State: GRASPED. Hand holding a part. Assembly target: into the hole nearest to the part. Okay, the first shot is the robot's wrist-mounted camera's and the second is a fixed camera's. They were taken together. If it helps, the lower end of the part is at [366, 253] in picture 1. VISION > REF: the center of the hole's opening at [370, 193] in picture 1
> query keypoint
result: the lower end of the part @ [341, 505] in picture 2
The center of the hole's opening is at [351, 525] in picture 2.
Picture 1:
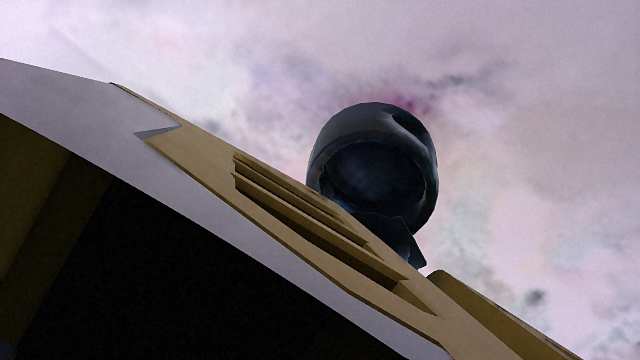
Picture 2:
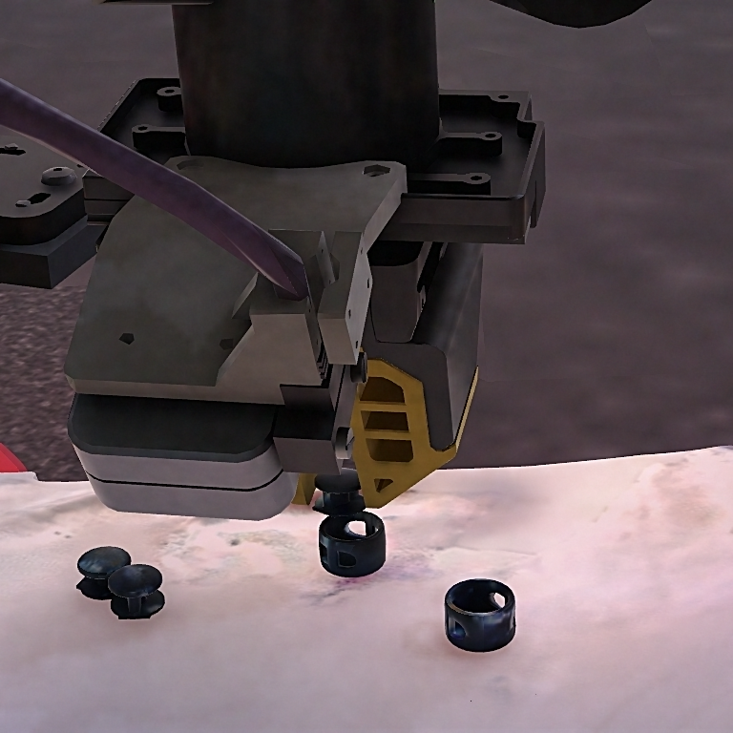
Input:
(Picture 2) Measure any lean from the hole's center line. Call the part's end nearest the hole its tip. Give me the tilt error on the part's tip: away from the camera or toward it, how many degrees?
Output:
Toward the camera, 7°
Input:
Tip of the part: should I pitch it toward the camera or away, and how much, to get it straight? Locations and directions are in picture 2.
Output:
Away, 7°
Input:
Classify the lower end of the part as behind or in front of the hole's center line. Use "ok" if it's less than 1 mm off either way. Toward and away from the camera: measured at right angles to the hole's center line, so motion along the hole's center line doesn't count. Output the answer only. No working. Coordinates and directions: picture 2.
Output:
behind
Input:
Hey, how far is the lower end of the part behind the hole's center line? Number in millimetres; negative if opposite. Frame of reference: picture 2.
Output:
7.4
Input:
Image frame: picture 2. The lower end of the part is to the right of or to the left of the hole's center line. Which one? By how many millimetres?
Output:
2.3 mm left
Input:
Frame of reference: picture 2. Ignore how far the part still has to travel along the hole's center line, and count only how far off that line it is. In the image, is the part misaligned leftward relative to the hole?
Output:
Yes
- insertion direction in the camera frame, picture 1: [0.11, -0.46, 0.88]
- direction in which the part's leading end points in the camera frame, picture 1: [0.16, -0.54, 0.82]
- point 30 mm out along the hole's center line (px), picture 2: [345, 417]
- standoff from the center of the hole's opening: 1.5 mm
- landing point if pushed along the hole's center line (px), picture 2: [341, 511]
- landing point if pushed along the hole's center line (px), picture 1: [366, 247]
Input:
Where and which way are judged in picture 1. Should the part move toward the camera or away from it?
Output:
toward
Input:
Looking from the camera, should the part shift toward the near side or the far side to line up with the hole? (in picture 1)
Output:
Near side
